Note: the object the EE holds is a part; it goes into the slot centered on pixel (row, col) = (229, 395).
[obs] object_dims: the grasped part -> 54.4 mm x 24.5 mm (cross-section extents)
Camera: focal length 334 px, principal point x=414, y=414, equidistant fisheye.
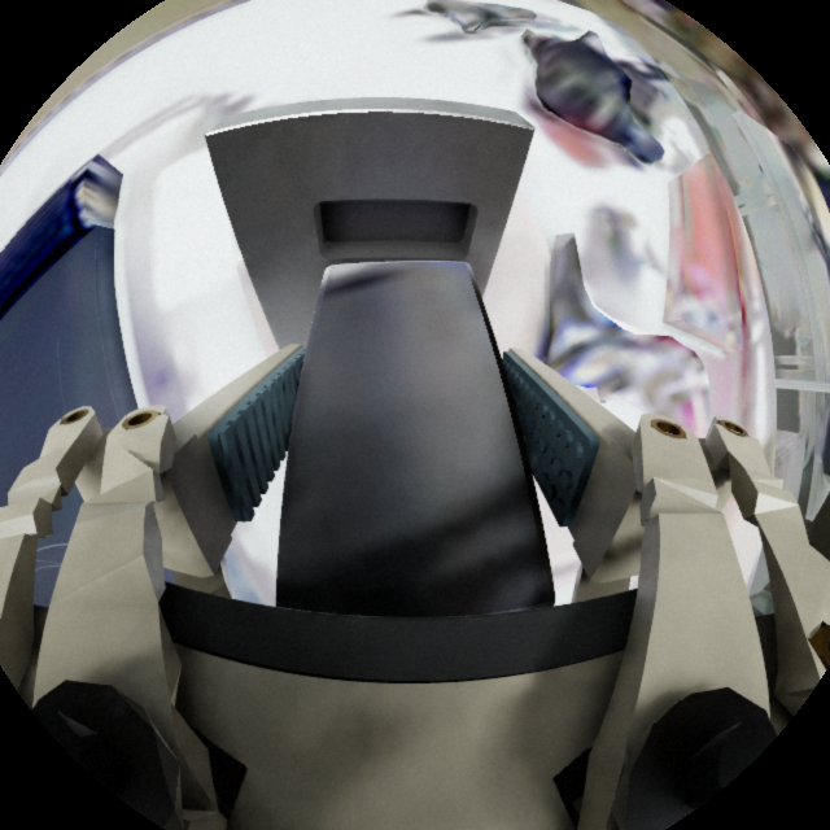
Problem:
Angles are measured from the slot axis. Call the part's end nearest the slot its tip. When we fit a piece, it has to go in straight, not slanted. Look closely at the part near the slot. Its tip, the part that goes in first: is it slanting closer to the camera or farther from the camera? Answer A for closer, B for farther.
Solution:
B
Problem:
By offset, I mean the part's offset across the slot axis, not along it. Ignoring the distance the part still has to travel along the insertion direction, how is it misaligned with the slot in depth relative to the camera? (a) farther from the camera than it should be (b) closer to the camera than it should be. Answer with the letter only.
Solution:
a
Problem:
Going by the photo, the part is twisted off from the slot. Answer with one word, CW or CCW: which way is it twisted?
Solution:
CCW
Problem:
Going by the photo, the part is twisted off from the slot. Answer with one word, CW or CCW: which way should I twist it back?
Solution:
CW
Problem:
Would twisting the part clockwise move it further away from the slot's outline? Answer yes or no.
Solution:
No
